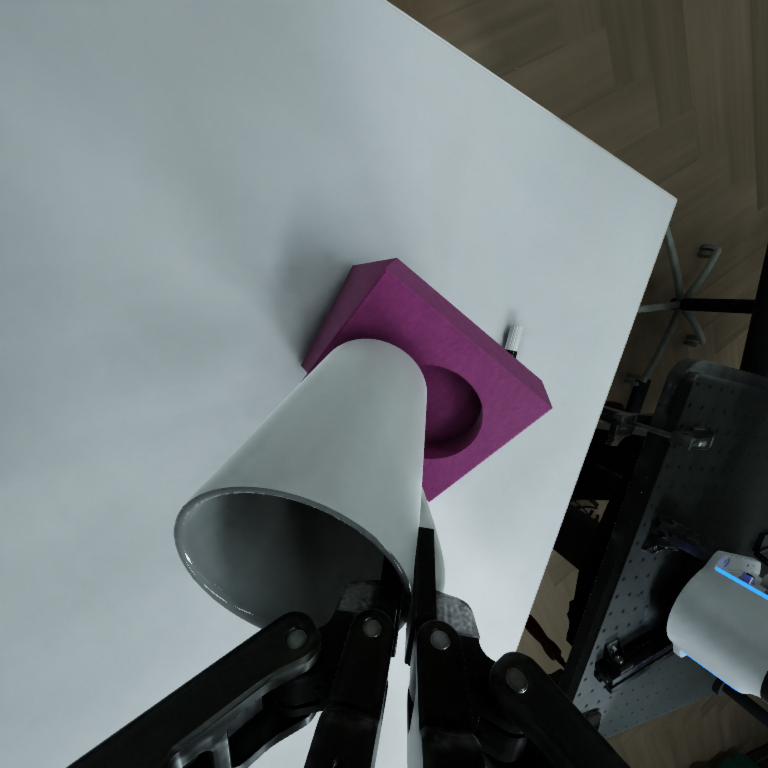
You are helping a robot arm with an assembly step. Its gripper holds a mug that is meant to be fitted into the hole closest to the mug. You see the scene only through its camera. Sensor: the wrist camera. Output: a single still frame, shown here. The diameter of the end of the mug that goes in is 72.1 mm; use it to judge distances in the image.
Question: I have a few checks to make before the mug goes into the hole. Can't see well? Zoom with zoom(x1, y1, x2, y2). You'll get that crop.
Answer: zoom(140, 250, 570, 680)
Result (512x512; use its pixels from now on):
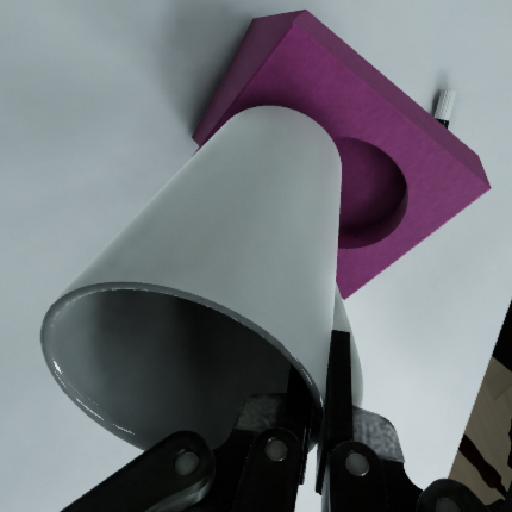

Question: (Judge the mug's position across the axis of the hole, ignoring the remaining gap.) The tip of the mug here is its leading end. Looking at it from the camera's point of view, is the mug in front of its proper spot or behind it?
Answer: front

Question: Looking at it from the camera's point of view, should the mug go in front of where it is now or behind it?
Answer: behind

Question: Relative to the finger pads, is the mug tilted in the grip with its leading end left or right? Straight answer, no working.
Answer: Right

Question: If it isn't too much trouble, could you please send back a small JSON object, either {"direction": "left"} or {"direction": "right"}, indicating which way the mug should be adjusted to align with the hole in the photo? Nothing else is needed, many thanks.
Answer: {"direction": "right"}

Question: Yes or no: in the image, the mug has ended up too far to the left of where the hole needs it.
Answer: Yes

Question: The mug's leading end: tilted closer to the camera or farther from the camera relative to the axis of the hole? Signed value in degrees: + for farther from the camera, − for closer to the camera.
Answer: -2
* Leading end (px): (276, 166)
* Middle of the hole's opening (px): (340, 196)
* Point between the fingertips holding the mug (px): (321, 351)
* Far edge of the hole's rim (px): (322, 244)
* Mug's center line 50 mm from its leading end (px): (250, 223)
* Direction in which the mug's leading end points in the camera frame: [0.20, -0.49, 0.85]
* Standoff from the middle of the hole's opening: 10.3 mm
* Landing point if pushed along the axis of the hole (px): (280, 157)
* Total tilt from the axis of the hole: 2 deg
